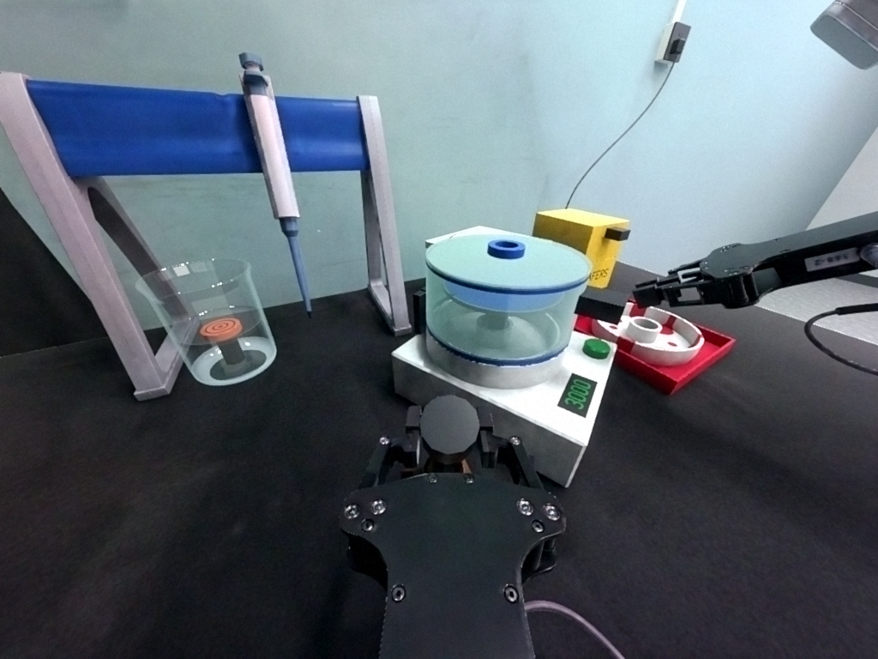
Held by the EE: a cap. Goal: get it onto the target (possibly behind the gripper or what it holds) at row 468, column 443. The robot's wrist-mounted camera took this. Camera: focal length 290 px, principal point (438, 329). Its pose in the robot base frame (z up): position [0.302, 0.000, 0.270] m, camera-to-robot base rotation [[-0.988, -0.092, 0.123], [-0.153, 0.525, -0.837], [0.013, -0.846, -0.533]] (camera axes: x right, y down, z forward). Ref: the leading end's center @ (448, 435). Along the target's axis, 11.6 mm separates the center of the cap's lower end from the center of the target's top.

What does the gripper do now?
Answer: Tilt the cap's rear end 20° away from the camera, pivoting on its leading end. Shift the cap 0.002 m left and 0.015 m toward the camera. Then push it straight on.

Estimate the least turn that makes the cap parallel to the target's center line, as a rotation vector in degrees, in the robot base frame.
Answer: [20, 2, 0]

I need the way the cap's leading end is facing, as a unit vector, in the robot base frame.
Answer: [0.04, -0.34, -0.94]
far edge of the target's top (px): (444, 450)
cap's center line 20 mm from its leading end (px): (449, 423)
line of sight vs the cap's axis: 18°
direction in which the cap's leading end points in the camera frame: [0.00, 0.61, 0.79]
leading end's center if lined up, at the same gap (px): (444, 456)
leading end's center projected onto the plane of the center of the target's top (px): (448, 446)
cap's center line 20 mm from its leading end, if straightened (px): (449, 413)
